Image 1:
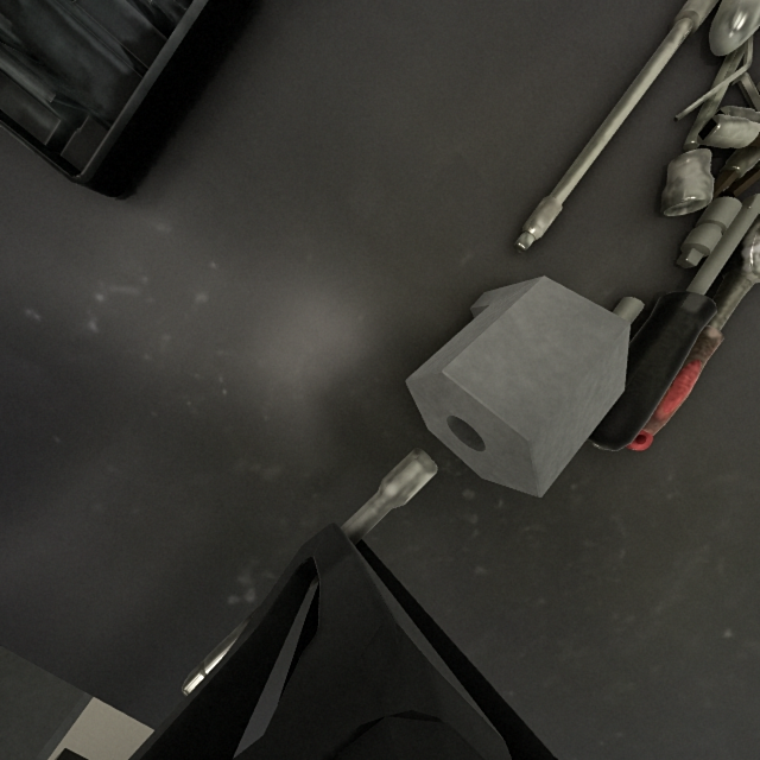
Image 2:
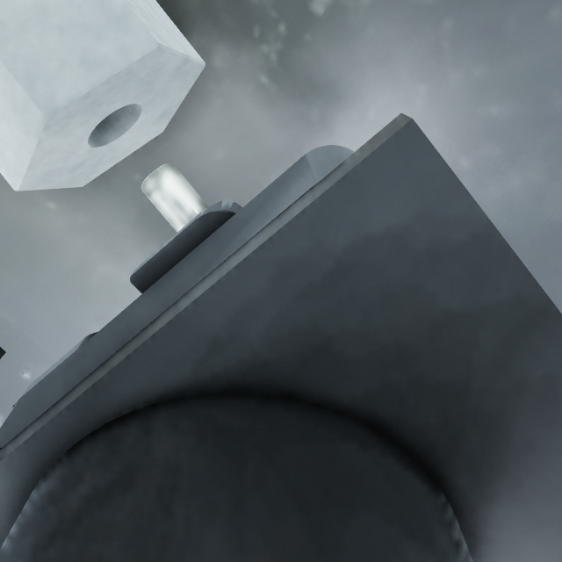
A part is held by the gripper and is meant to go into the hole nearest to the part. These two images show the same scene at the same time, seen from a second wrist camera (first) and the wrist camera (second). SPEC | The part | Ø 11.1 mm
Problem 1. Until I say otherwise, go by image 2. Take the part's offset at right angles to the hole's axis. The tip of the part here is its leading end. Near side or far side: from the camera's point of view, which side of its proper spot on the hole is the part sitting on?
Far side
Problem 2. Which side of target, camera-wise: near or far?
Far.
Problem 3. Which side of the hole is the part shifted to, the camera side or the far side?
The far side, 5 mm.
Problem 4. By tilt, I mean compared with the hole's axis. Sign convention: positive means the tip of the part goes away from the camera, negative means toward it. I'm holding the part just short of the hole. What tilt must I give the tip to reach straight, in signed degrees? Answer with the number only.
4
